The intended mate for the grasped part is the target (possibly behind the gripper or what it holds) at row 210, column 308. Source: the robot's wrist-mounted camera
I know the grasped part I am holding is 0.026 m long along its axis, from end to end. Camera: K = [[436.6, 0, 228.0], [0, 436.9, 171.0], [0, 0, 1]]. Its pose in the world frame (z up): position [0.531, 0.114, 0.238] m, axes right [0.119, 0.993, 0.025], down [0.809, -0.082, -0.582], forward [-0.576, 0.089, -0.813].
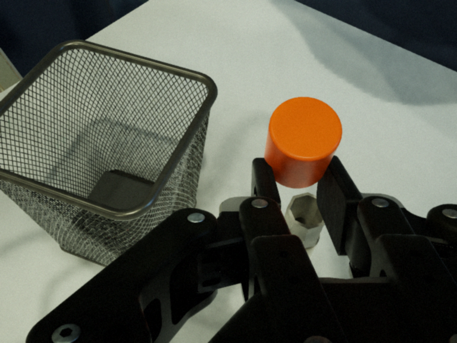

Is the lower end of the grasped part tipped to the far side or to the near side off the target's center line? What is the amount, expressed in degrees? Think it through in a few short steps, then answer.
Lower end at [295, 160]
20 mm back along its center line: [303, 135]
If it were straight, that would be at [303, 125]
The difference has a component of 9.2 px to the near side
At about 2.16 px/mm, that's 9.2 / 2.16 = 4.3 mm
Its top leans asin(4.3 / 20) = 12° that way, so its lower end points to the far side
Final answer: 12° to the far side
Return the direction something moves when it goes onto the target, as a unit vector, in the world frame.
[0.00, 0.00, -1.00]
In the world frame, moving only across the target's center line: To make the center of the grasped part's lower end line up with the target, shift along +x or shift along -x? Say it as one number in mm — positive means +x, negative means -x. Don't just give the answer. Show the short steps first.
Move right ≈ 11.0 mm, along [0.43, 0.90, 0.00]
Move to the far side ≈ 2.7 mm, along [-0.90, 0.43, 0.00]
x: 11.0 × 0.43 + 2.7 × -0.9 = 2.3 mm
Final answer: +2.3
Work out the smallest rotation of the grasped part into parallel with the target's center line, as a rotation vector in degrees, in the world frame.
[-3, -12, 0]
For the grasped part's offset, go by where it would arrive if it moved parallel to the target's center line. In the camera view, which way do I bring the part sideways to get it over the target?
To the right
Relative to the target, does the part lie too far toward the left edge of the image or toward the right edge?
It lies too far toward the left edge.
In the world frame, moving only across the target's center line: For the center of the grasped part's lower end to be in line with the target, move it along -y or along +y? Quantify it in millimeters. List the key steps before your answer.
Move right ≈ 11.0 mm, along [0.43, 0.90, 0.00]
Move to the far side ≈ 2.7 mm, along [-0.90, 0.43, 0.00]
y: 11.0 × 0.9 + 2.7 × 0.43 = 11.1 mm
Final answer: 11.1 mm +y
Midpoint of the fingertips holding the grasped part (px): [293, 177]
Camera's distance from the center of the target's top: 20.2 cm
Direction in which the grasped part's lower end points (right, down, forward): [0.01, 0.39, 0.92]
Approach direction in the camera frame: [-0.02, 0.58, 0.81]
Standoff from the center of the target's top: 35.9 mm
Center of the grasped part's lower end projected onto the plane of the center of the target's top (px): [283, 207]
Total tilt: 13°
